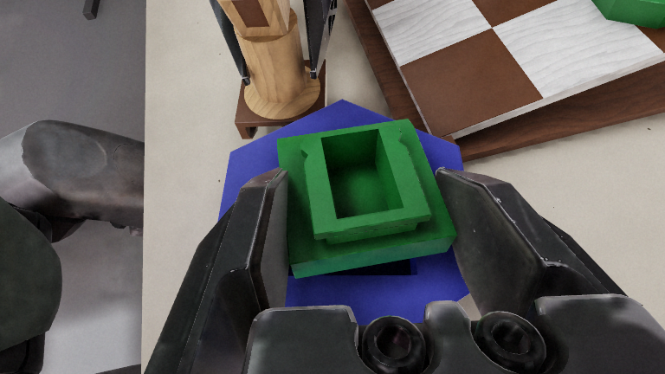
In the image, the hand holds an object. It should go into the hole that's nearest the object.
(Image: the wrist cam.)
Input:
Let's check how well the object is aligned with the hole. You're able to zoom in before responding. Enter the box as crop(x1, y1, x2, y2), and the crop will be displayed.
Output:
crop(220, 40, 540, 360)
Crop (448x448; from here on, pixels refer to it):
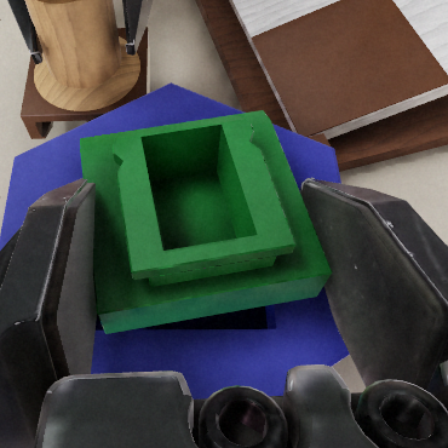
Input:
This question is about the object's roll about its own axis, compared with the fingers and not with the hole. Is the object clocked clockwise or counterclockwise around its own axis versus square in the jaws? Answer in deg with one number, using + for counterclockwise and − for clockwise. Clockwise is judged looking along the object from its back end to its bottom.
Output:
+8
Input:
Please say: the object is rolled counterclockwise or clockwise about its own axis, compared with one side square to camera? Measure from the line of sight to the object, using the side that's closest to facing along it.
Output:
Counterclockwise
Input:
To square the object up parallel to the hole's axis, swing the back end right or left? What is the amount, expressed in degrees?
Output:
1 deg left
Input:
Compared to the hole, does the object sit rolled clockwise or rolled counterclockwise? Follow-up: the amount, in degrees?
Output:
10 deg counterclockwise
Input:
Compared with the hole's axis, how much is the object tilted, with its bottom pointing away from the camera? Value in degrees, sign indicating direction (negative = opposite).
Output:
-4
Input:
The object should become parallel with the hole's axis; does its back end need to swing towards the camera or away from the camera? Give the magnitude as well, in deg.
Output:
4 deg towards
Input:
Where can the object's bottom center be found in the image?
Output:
[190, 223]
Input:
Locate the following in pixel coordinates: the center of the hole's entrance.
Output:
[171, 235]
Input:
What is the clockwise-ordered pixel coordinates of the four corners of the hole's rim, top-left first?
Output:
[86, 160], [257, 155], [276, 329], [70, 330]
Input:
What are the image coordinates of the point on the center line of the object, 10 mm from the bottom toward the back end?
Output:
[191, 200]
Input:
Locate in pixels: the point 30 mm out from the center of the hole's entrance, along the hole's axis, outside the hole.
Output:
[166, 170]
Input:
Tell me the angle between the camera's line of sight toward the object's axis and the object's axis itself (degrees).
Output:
31
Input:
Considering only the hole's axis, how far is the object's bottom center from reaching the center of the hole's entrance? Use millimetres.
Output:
6.5 mm
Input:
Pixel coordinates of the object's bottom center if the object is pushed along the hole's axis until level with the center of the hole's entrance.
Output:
[190, 235]
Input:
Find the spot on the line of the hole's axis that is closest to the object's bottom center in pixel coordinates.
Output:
[170, 224]
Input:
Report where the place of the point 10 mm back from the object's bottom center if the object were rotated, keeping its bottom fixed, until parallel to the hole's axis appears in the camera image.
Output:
[191, 203]
